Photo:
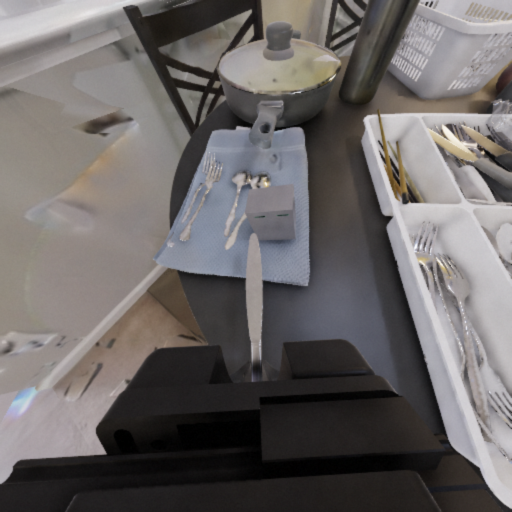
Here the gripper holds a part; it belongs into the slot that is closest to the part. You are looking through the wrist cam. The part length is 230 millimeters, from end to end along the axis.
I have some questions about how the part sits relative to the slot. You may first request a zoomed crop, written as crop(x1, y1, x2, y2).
crop(200, 190, 300, 290)
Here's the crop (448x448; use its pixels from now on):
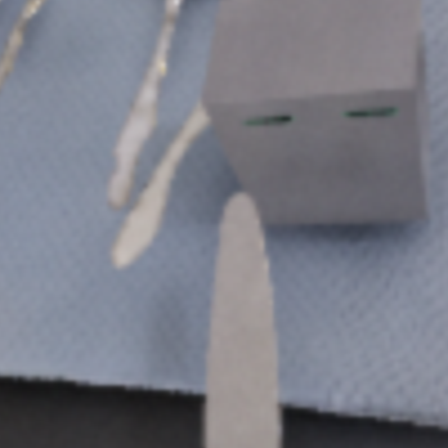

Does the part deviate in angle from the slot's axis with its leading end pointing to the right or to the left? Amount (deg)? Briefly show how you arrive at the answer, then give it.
Leading end at [239, 194]
50 mm back along its center line: [244, 375]
If it were straight, that would be at [213, 373]
The difference has a component of 31.4 px to the right
At about 4.22 px/mm, that's 31.4 / 4.22 = 7.4 mm
Its rear end leans asin(7.4 / 50) = 9° that way, so its leading end points to the left
Answer: Left, 9°

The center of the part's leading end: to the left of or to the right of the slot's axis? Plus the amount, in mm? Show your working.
Leading end at [239, 194], slot at [268, 120]
Gap along the axis ≈ 19.5 mm
Pushed straight in, it lands at [248, 134]
Its miss has a component of 17.6 px to the left
Scale that way ≈ 3.69 px/mm
Offset = 17.6 / 3.69 = 4.8 mm
Answer: Left, 4.8 mm

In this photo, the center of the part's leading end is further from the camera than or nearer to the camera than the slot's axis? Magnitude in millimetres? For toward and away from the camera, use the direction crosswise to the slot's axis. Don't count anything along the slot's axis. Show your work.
Leading end at [239, 194], slot at [268, 120]
Gap along the axis ≈ 19.5 mm
Pushed straight in, it lands at [248, 134]
Its miss has a component of 15.9 px further from the camera
Scale that way ≈ 2.27 px/mm
Offset = 15.9 / 2.27 = 7.0 mm
Answer: Further, 7.0 mm
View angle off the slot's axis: 52°
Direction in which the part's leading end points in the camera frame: [-0.03, -0.92, 0.40]
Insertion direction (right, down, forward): [0.12, -0.90, 0.41]
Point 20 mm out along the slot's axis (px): [259, 184]
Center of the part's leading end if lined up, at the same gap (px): [259, 182]
